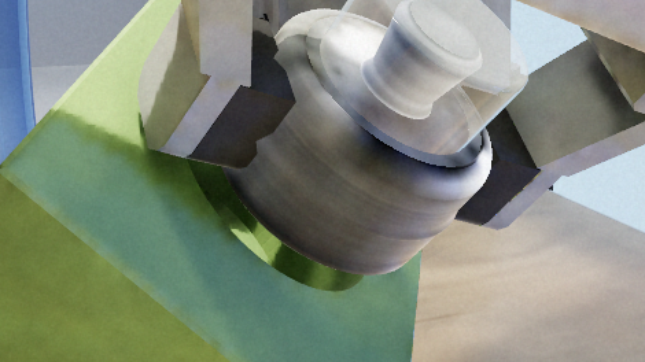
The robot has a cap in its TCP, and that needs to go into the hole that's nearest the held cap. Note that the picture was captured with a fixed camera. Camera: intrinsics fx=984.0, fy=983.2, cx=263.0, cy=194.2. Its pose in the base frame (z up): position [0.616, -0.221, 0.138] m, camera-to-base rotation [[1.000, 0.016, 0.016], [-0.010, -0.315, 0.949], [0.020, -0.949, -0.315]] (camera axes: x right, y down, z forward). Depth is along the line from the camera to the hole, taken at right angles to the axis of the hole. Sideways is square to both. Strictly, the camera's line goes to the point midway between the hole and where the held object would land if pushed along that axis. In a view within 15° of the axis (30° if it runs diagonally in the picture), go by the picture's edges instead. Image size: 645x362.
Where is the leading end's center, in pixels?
[317, 183]
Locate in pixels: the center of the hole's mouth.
[279, 187]
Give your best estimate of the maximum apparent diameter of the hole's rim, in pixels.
247 px
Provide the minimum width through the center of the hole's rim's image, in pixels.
115 px
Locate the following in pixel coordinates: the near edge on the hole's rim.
[230, 229]
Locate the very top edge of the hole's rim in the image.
[197, 96]
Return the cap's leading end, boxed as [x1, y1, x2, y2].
[213, 99, 414, 278]
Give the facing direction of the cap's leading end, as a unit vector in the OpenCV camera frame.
[-0.49, 0.64, 0.59]
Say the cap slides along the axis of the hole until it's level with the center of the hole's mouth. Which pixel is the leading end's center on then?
[295, 203]
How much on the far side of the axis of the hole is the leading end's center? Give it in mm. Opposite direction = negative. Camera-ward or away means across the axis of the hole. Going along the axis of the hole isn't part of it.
+1
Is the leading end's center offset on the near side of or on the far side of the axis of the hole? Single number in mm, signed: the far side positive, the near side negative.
+1
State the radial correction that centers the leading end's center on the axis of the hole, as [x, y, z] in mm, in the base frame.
[-2.8, 0.4, 2.6]
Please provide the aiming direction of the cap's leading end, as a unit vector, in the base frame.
[-0.47, 0.36, -0.81]
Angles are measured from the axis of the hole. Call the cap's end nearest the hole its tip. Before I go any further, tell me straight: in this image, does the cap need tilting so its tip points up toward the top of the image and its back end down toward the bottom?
Yes
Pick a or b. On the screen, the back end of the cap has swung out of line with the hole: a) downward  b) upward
b
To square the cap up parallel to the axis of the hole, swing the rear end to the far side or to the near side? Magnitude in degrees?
Far side, 8 degrees
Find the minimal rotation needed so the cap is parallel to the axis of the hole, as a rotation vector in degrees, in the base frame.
[-2, 10, 6]
